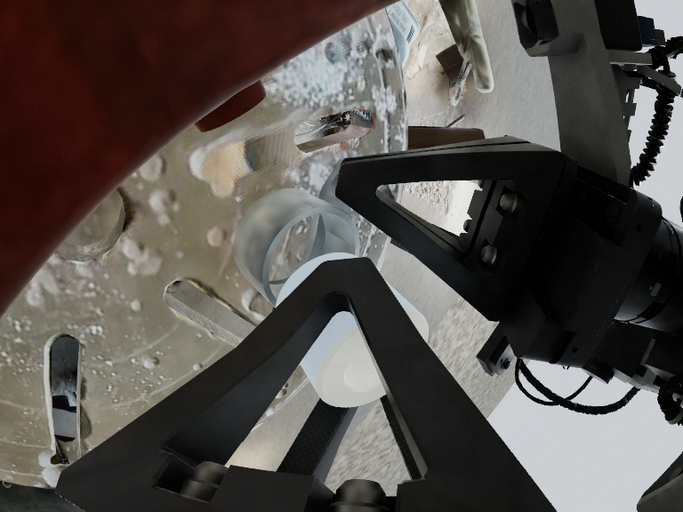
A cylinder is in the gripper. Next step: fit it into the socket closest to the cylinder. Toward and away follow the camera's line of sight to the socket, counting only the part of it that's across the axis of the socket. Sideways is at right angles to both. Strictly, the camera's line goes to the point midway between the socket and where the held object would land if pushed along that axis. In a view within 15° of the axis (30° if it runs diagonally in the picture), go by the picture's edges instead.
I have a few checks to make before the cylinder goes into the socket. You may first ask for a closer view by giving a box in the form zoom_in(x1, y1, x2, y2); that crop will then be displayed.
zoom_in(200, 190, 420, 410)
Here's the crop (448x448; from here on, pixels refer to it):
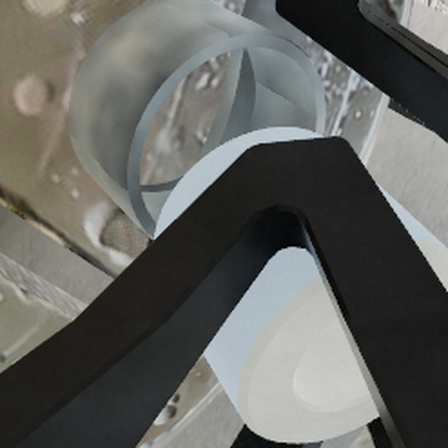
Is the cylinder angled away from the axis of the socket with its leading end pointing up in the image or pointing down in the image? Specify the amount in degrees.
Up, 8°
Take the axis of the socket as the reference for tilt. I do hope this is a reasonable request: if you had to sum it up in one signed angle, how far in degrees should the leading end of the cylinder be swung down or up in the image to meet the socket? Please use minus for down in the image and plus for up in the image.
-8°
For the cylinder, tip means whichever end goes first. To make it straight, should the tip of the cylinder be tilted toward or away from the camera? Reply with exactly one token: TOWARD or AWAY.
TOWARD
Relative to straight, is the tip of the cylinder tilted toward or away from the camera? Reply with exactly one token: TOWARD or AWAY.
AWAY
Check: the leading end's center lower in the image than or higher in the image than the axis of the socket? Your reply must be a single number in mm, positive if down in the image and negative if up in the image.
7
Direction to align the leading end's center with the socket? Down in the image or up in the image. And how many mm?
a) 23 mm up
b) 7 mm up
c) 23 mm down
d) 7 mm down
b
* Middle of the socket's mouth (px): [234, 149]
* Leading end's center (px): [254, 220]
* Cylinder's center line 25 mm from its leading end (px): [335, 321]
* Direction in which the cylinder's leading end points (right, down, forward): [-0.47, -0.46, 0.76]
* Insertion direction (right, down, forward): [-0.62, -0.40, 0.68]
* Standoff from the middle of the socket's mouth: 10 mm
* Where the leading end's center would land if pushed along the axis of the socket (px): [220, 192]
